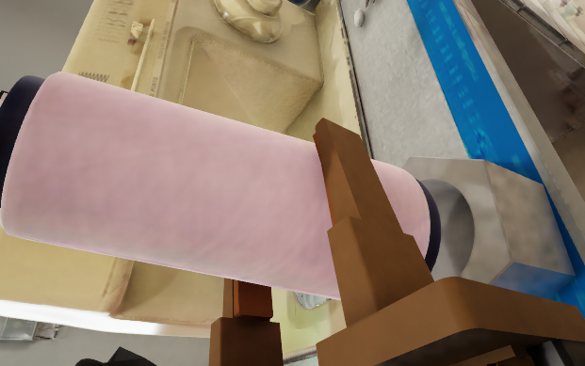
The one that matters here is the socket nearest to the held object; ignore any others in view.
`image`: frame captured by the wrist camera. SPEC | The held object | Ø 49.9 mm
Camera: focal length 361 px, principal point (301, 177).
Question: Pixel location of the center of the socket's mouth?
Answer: (422, 234)
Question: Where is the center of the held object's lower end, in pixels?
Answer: (388, 236)
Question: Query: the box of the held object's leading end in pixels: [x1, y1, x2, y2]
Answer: [348, 174, 441, 303]
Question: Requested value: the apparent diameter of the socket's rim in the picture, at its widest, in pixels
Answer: 115 px
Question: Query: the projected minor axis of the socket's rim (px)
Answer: 90 px
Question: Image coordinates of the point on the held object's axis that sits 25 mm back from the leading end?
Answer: (333, 223)
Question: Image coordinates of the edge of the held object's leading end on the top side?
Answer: (402, 174)
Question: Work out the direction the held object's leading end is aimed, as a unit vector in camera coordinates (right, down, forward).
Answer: [0.85, 0.25, 0.47]
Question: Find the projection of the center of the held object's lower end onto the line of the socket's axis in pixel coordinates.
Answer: (365, 220)
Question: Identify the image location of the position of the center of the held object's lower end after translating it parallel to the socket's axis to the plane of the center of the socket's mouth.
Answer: (448, 249)
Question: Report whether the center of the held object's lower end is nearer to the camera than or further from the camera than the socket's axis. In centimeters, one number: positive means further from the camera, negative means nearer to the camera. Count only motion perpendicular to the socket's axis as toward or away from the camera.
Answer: -1.49
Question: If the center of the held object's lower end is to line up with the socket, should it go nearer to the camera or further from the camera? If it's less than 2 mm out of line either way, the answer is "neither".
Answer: Further
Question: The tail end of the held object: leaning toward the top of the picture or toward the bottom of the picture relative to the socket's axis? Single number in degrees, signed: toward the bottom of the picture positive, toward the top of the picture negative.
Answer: -1
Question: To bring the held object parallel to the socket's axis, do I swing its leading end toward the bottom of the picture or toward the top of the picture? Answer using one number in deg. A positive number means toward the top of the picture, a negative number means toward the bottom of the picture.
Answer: 1
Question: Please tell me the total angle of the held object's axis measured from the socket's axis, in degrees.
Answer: 1°
